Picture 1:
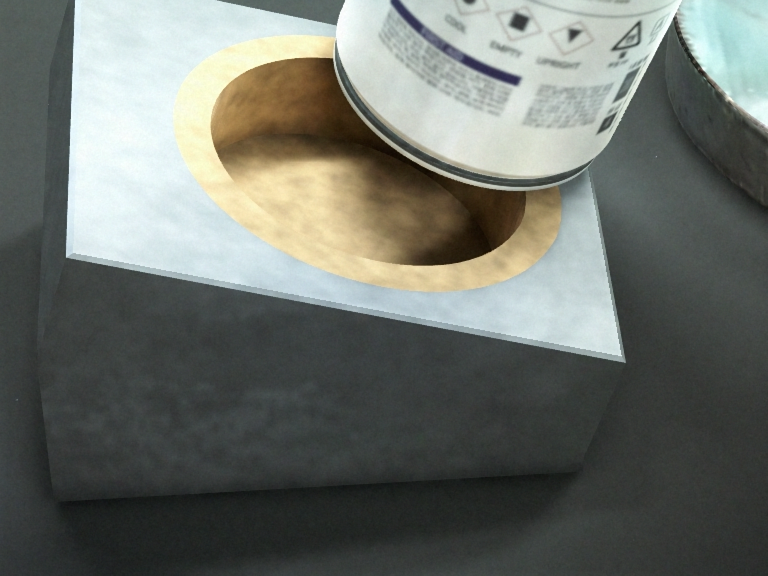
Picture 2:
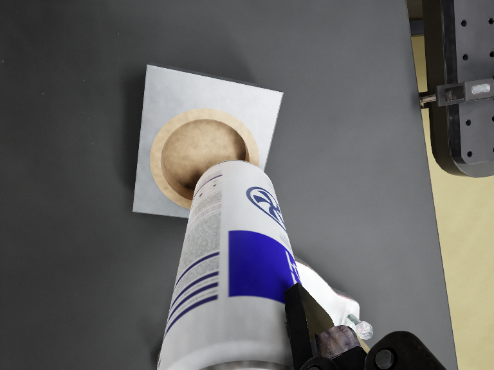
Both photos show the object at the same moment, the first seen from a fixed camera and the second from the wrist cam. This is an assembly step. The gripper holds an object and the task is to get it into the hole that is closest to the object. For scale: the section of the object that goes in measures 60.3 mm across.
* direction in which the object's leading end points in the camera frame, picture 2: [-0.05, -0.41, 0.91]
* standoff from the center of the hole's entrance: 3 mm
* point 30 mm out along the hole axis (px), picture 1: (413, 35)

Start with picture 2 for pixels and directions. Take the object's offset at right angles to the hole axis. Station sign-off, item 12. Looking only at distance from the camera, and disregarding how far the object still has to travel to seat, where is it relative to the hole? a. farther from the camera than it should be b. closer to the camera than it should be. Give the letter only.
a

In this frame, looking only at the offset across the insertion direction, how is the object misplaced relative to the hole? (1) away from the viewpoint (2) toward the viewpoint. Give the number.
1
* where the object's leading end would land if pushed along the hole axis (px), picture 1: (463, 103)
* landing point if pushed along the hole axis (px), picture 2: (234, 193)

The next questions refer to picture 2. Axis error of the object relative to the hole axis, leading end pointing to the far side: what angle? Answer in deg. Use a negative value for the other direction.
0
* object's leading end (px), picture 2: (234, 195)
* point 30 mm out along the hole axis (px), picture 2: (207, 178)
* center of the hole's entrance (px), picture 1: (369, 157)
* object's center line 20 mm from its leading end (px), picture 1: (502, 18)
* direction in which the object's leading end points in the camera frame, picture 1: [-0.32, 0.68, 0.65]
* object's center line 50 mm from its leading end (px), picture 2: (235, 230)
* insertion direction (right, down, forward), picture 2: [-0.14, -0.39, 0.91]
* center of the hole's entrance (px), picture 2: (205, 162)

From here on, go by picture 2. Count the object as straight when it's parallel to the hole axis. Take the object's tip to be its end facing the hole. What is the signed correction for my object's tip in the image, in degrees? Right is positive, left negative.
-5°

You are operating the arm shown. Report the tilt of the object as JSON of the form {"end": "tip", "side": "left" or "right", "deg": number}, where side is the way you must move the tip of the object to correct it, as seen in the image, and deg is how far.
{"end": "tip", "side": "left", "deg": 5}
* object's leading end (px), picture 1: (468, 91)

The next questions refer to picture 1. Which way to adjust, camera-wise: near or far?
Near.

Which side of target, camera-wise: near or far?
Far.

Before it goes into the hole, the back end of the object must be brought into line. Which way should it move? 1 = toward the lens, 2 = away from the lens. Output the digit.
2

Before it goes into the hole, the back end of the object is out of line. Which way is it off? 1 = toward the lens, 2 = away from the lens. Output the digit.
1
